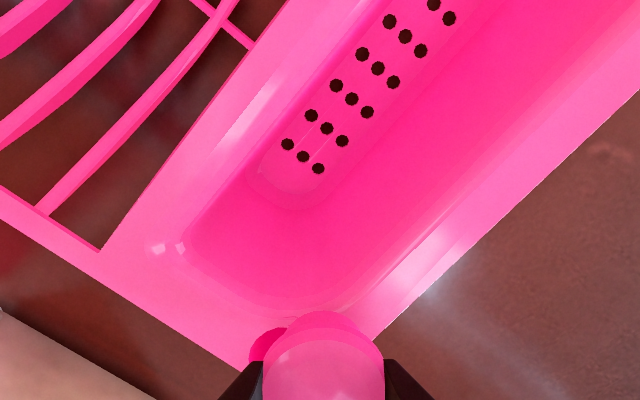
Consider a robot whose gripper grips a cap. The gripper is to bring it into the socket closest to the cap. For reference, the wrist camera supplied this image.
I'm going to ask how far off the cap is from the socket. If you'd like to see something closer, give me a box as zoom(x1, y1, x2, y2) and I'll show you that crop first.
zoom(190, 160, 430, 400)
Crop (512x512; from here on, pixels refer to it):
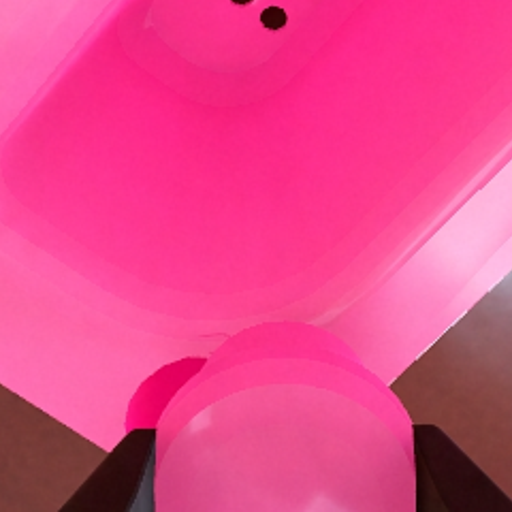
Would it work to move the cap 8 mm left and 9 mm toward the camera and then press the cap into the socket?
Not yet. That move goes the wrong way. Swing the cap's back end 10° away from the camera, pivoting on its leading end. Shift the cap 8 mm left and 9 mm away from the camera. Then push it straight in.
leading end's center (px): (283, 405)
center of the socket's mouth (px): (217, 427)
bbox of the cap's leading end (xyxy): [193, 320, 374, 486]
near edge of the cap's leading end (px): (287, 320)
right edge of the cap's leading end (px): (374, 408)
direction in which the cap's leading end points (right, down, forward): [0.00, -0.20, 0.98]
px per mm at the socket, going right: 7.7
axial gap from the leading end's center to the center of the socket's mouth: 6 mm
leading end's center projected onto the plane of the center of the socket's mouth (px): (283, 372)
